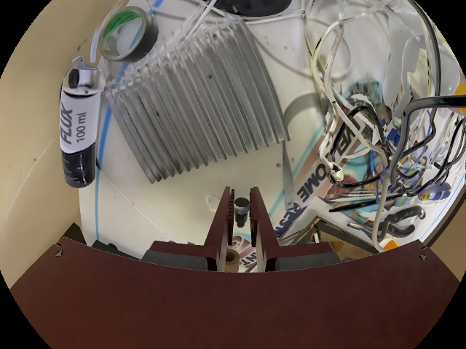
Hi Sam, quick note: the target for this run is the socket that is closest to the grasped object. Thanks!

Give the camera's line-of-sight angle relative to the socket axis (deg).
36.2
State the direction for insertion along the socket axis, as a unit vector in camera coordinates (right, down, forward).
[-0.01, 0.89, 0.45]
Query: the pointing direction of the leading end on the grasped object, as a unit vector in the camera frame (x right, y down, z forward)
[0.00, 0.80, 0.60]
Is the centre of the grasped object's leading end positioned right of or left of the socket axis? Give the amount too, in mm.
10.1 mm right
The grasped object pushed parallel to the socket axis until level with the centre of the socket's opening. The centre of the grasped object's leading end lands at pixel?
[239, 253]
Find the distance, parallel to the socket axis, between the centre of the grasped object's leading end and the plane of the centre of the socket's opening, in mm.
41.4 mm
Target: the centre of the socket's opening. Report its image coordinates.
[228, 256]
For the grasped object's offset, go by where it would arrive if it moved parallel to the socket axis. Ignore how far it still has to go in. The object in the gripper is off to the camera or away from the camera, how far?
Away from the camera, 4.1 mm.
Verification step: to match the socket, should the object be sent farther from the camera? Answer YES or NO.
NO
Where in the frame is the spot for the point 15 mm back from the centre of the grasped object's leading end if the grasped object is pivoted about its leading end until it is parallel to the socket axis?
[241, 211]
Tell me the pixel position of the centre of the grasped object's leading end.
[240, 224]
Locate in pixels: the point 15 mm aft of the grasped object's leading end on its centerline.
[241, 213]
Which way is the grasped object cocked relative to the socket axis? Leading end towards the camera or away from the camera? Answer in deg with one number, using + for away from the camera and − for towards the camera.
10.1
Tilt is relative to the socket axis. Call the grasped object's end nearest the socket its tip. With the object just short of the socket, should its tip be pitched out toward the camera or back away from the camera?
Out toward the camera
